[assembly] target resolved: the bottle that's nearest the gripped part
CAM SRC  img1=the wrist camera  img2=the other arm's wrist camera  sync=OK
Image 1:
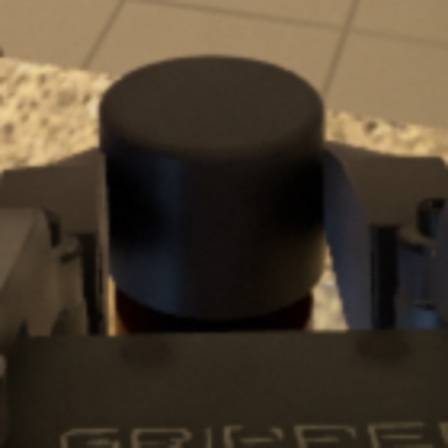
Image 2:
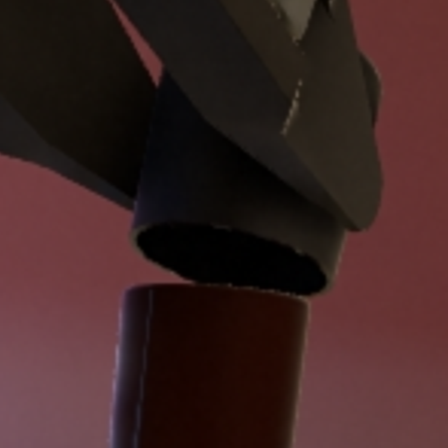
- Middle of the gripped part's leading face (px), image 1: [214, 255]
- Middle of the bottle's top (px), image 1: [212, 288]
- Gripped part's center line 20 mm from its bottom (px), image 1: [210, 126]
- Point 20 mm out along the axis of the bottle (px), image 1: [209, 176]
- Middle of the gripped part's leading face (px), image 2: [231, 263]
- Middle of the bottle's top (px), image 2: [216, 295]
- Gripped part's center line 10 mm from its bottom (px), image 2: [248, 184]
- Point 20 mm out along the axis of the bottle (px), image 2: [233, 126]
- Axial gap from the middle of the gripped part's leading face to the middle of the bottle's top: 0.4 cm
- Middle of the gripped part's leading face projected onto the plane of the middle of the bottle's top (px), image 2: [227, 296]
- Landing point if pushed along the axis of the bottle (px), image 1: [214, 277]
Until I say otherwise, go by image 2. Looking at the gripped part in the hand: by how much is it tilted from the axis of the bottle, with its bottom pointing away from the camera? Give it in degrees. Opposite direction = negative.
-8
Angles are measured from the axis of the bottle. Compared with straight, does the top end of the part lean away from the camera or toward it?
away
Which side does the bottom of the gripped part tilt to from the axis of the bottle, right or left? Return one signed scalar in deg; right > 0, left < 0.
-8
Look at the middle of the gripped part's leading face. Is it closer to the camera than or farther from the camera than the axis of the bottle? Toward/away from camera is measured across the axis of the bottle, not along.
Farther
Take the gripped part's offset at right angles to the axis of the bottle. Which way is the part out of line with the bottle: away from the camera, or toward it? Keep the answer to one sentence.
It is out of line away from the camera.
